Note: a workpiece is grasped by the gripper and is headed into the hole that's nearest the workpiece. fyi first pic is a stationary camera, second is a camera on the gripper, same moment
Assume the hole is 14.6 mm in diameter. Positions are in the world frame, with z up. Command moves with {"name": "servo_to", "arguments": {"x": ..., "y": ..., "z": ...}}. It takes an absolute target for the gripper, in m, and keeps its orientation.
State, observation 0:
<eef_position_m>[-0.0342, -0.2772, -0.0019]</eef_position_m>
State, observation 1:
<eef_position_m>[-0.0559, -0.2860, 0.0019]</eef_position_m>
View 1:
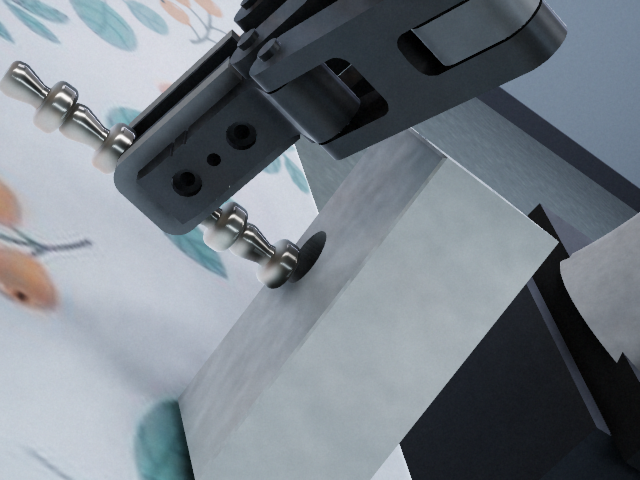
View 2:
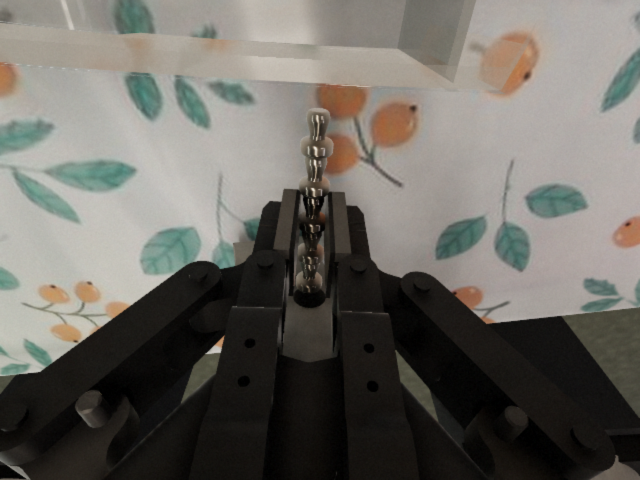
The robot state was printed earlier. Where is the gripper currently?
[-0.0559, -0.2860, 0.0019]
